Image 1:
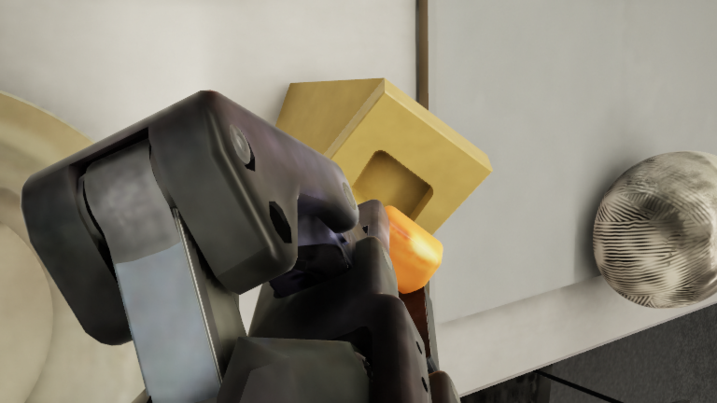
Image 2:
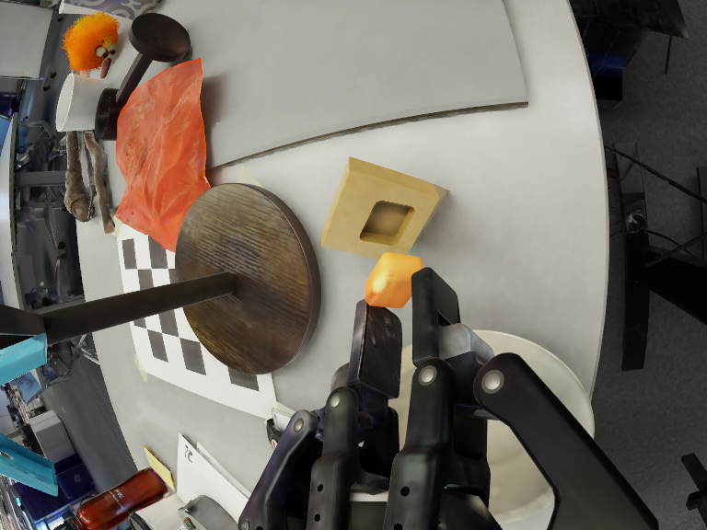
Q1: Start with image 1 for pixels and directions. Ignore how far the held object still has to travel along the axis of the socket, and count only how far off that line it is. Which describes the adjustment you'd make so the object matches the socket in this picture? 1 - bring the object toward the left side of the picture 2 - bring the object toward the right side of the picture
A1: 1

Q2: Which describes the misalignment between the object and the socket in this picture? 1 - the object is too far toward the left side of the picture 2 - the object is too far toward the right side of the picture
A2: 2

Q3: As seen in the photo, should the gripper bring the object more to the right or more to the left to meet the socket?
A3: It should bring it more to the left.

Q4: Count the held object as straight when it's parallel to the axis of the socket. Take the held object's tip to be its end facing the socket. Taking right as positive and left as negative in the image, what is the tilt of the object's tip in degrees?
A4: 4°

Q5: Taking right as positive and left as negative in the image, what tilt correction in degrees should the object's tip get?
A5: -4°

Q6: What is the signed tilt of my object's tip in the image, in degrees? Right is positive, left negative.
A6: 4°
